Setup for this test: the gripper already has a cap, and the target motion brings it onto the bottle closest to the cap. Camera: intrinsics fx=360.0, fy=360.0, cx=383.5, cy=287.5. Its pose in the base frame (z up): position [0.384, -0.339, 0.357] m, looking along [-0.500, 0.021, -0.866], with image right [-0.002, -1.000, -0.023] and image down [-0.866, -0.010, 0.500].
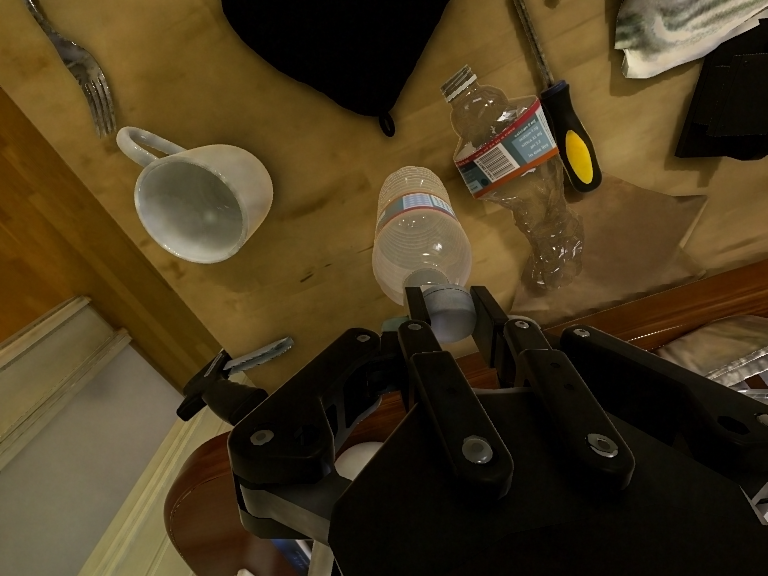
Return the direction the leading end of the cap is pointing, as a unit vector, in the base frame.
[0.25, 0.07, -0.97]
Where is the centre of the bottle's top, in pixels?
[428, 304]
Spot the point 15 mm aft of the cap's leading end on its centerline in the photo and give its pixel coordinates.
[448, 327]
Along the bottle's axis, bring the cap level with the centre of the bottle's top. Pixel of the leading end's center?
[440, 288]
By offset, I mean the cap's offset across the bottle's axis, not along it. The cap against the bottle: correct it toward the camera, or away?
away
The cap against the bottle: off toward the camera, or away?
toward the camera
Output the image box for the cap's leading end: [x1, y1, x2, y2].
[415, 282, 471, 320]
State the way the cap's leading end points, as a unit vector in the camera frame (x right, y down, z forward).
[-0.05, -0.70, 0.71]
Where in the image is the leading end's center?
[443, 302]
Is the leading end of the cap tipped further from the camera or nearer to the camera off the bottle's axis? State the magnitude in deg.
nearer, 15°
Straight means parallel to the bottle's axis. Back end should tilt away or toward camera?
toward
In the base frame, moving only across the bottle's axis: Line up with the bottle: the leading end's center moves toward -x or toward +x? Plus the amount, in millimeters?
-x, 9.1 mm
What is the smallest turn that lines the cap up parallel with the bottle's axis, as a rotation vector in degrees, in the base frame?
[-4, 14, 0]
